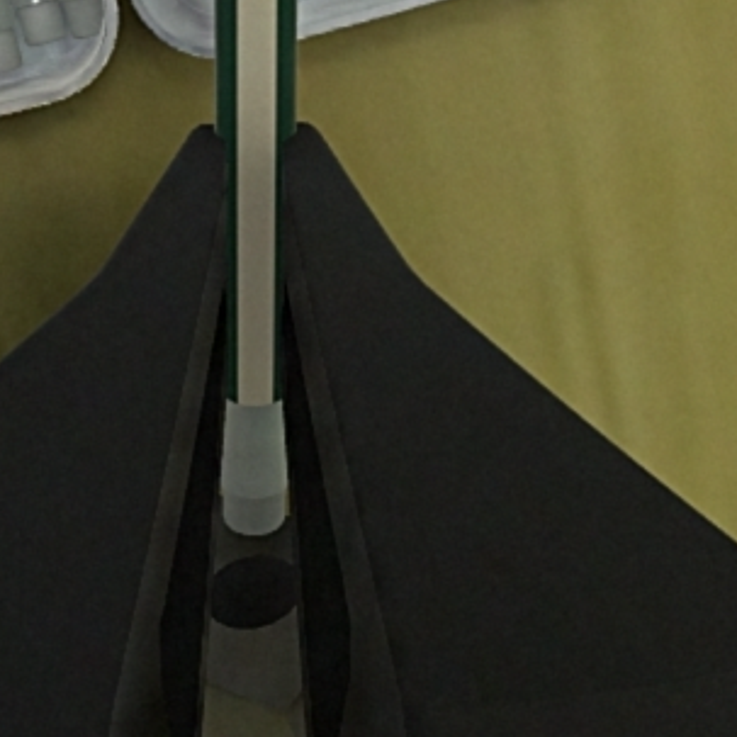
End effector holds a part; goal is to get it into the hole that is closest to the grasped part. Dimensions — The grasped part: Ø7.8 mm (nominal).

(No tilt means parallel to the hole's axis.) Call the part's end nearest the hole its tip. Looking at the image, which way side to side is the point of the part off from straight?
Left
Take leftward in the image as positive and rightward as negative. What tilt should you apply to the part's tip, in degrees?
-13°
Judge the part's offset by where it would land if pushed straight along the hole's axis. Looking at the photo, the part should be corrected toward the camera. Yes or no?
Yes
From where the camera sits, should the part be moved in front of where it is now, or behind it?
in front
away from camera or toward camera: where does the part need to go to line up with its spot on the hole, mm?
toward camera, 8.7 mm
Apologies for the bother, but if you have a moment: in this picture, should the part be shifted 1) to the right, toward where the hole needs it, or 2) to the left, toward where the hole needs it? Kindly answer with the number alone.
2
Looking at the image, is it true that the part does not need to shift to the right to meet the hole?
Yes
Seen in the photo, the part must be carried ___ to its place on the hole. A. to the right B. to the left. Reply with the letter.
B
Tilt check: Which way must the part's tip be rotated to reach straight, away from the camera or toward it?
The tip must be rotated 5° away from the camera.
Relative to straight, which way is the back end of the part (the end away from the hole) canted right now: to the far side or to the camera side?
Far side
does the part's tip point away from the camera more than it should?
no
